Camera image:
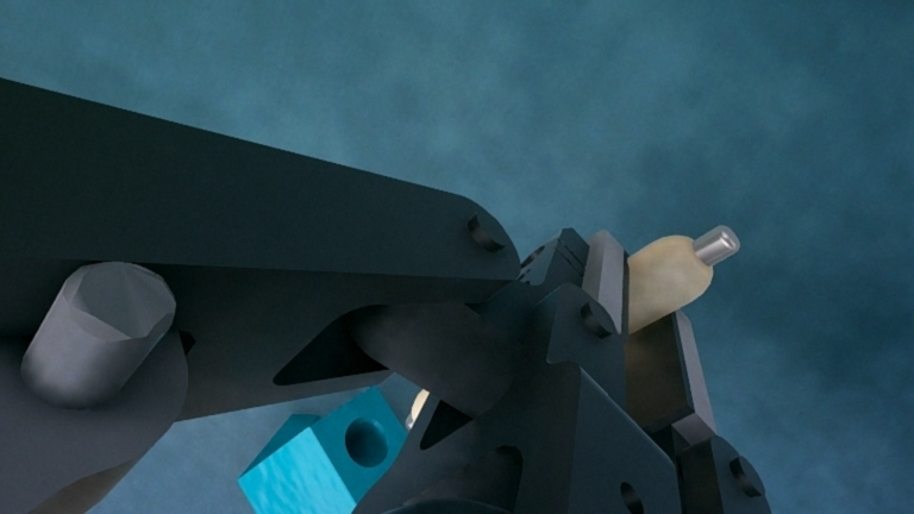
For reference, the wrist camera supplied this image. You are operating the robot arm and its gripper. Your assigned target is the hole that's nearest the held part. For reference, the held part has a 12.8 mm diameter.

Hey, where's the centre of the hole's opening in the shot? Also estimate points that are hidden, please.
(367, 441)
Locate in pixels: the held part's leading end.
(409, 424)
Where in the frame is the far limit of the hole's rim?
(385, 430)
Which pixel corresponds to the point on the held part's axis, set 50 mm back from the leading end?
(533, 352)
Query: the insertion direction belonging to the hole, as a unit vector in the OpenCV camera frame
[-0.60, 0.52, 0.60]
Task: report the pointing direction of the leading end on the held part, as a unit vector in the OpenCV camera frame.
[-0.61, 0.52, 0.60]
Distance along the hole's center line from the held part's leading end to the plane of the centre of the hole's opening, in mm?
12.4 mm
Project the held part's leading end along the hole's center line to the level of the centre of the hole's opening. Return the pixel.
(386, 438)
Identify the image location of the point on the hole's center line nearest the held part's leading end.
(390, 427)
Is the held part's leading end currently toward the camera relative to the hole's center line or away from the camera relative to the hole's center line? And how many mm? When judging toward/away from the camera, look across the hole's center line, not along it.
Away, 6.4 mm
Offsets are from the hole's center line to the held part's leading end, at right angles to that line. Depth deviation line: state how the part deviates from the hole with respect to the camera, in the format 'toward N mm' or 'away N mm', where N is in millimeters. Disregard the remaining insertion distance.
away 6.4 mm
